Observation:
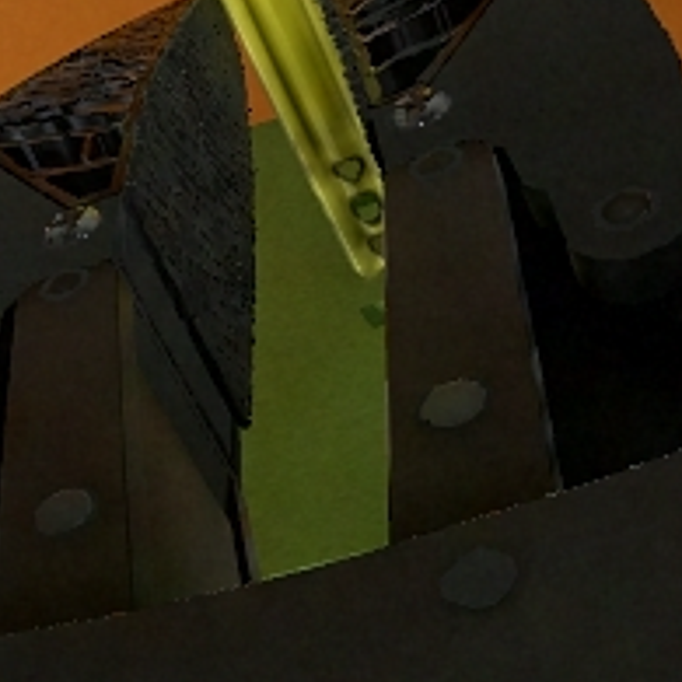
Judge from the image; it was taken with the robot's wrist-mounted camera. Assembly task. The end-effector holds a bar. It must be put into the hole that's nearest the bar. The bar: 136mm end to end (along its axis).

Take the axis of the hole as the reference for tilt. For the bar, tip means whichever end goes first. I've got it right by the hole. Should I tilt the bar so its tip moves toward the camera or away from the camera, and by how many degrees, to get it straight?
Tip toward the camera, 15°
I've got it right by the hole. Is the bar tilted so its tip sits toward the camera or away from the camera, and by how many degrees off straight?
Tip away from the camera, 15°
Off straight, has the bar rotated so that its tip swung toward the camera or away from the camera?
Away from the camera
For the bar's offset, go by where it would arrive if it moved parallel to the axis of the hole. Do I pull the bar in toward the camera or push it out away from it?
Pull it in toward the camera, 2 mm.
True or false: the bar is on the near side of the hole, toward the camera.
False
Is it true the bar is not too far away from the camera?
No
